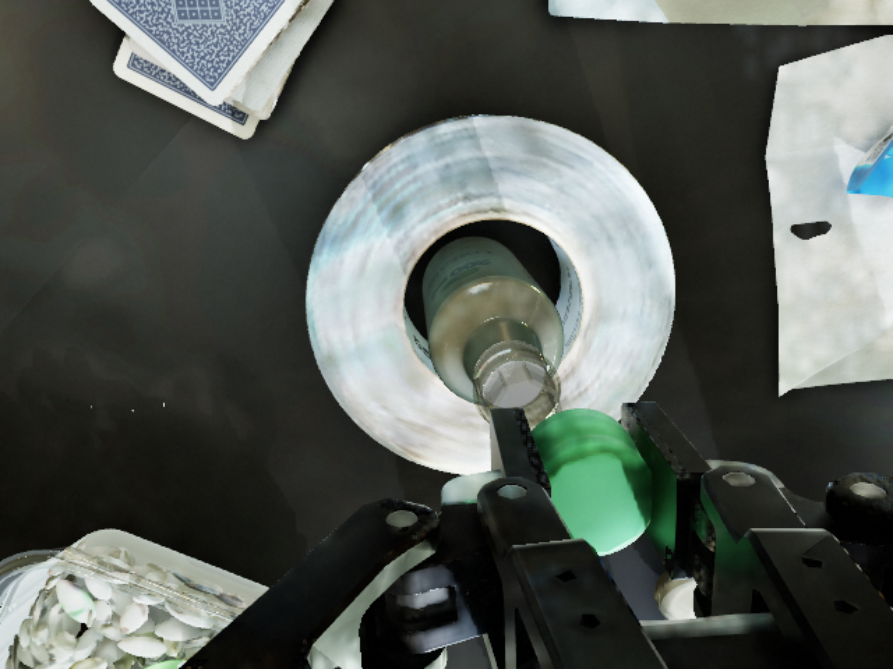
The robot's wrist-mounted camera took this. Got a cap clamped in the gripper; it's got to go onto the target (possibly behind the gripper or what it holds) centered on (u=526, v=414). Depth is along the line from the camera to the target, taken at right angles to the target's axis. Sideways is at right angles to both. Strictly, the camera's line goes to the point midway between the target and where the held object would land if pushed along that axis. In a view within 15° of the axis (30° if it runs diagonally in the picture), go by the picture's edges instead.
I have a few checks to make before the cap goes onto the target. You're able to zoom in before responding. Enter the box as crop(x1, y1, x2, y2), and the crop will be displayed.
crop(410, 260, 690, 540)
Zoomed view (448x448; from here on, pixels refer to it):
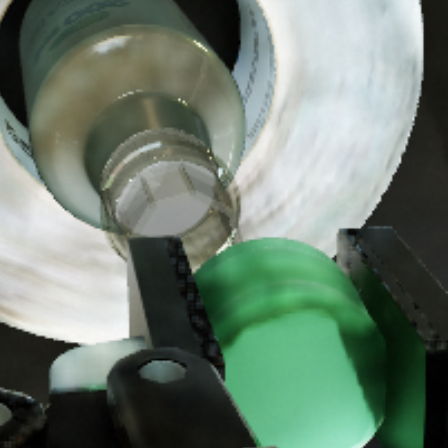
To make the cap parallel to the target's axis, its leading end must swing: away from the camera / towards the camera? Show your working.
If it were straight, the cap would be seen about 29° from end-on
It's seen about 31° from end-on
Its tail end leans 31 - 29 = 2° away from the camera, so its leading end points towards the camera
=> Away
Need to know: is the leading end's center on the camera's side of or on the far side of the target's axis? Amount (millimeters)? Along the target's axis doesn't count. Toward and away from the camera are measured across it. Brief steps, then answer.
Leading end at (264, 320), target at (186, 247)
Gap along the axis ≈ 38.6 mm
Pushed straight on, it lands at (213, 218)
Its miss has a component of 15.1 px towards the camera
Scale that way ≈ 5.51 px/mm
Offset = 15.1 / 5.51 = 2.7 mm
=> Camera's side, 2.7 mm
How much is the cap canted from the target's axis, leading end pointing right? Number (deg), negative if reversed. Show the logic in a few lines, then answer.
Leading end at (264, 320)
10 mm back along its center line: (280, 358)
If it were straight, that would be at (281, 354)
The difference has a component of 2.5 px left
At about 7.77 px/mm, that's 2.5 / 7.77 = 0.3 mm
Its tail end leans asin(0.3 / 10) = 2° that way, so its leading end points right
=> 2
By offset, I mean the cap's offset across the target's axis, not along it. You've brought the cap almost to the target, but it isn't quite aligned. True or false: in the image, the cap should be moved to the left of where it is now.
True
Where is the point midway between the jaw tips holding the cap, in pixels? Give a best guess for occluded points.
(258, 298)
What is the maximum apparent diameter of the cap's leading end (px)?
185 px
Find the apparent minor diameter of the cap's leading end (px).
160 px
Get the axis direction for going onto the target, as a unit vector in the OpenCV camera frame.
[-0.06, -0.28, 0.96]
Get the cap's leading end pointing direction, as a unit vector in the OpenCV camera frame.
[-0.05, -0.33, 0.94]
